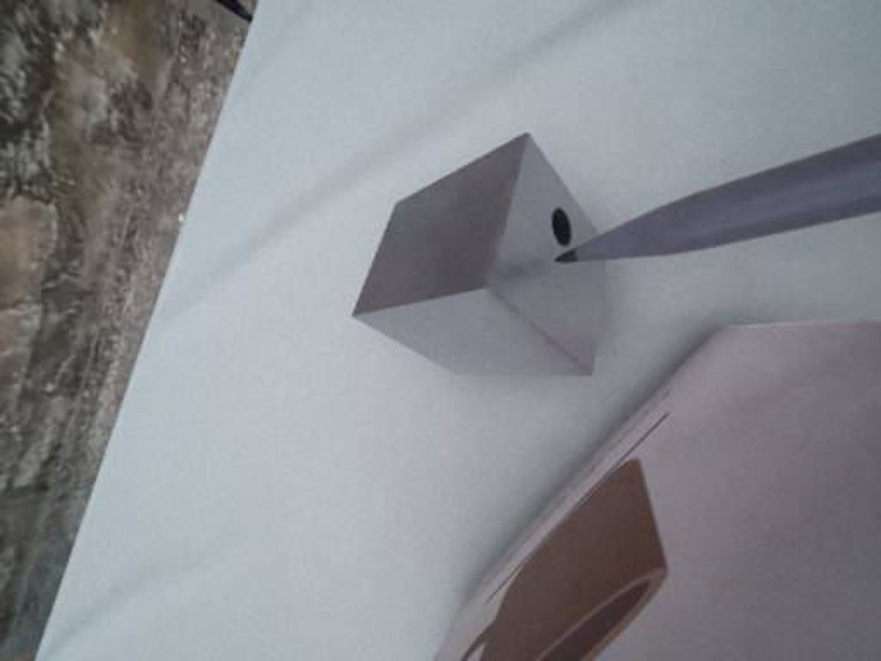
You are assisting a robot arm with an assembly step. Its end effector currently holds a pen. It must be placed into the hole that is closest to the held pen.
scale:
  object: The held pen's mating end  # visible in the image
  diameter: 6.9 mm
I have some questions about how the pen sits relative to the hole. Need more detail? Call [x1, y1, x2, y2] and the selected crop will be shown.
[500, 140, 760, 400]
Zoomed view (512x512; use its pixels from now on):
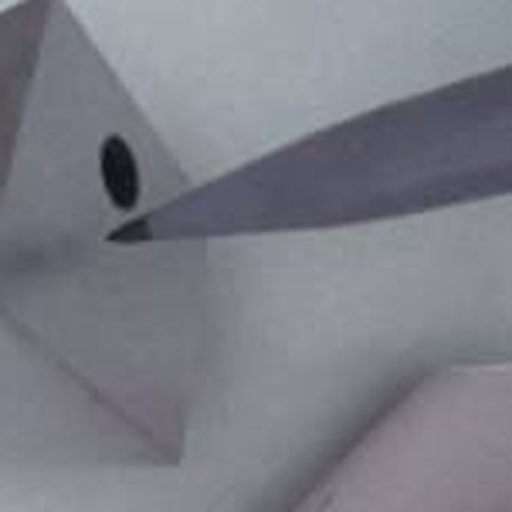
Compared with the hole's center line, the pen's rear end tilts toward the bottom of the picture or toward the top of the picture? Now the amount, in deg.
2° up
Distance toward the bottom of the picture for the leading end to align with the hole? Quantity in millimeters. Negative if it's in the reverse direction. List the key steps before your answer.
Leading end at (108, 238), hole at (120, 173)
Gap along the axis ≈ 1.2 mm
Pushed straight in, it lands at (97, 240)
Its miss has a component of 59.1 px toward the bottom of the picture
Scale that way ≈ 10.04 px/mm
Offset = 59.1 / 10.04 = 5.9 mm
Answer: -5.9
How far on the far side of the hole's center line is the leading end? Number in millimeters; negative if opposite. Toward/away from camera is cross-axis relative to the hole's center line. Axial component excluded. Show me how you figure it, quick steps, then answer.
Leading end at (108, 238), hole at (120, 173)
Gap along the axis ≈ 1.2 mm
Pushed straight in, it lands at (97, 240)
Its miss has a component of 36.7 px nearer to the camera
Scale that way ≈ 4.72 px/mm
Offset = 36.7 / 4.72 = 7.8 mm
Answer: -7.8
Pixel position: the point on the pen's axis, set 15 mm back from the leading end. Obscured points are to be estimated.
(270, 195)
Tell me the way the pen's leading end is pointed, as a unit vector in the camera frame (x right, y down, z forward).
[-0.62, 0.08, 0.78]
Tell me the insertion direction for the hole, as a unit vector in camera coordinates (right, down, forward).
[-0.69, 0.08, 0.72]
